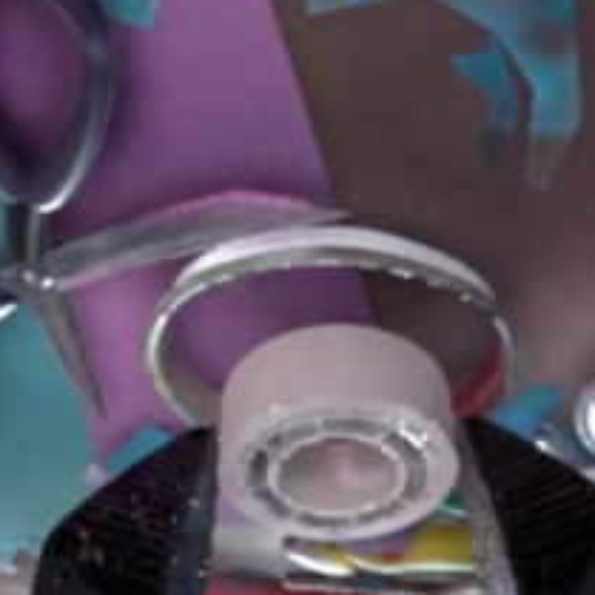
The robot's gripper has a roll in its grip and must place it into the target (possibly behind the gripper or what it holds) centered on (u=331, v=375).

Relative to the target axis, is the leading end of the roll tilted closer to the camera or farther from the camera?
Farther

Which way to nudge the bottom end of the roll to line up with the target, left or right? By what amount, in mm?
1.4 mm left

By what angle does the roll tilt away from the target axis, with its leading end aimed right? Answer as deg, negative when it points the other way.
-3

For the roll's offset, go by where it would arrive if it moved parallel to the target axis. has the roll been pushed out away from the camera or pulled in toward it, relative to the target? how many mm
pushed out away from the camera, 3.9 mm

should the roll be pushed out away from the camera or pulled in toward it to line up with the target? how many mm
pulled in toward the camera, 3.9 mm

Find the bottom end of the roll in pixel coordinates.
(336, 405)

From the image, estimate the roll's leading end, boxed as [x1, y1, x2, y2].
[223, 323, 448, 473]

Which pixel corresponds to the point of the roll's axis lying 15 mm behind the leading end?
(337, 457)

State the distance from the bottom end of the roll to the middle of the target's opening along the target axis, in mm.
5.6

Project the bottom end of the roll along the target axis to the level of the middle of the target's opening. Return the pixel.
(336, 385)

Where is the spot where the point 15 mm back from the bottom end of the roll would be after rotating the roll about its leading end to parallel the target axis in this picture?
(334, 464)
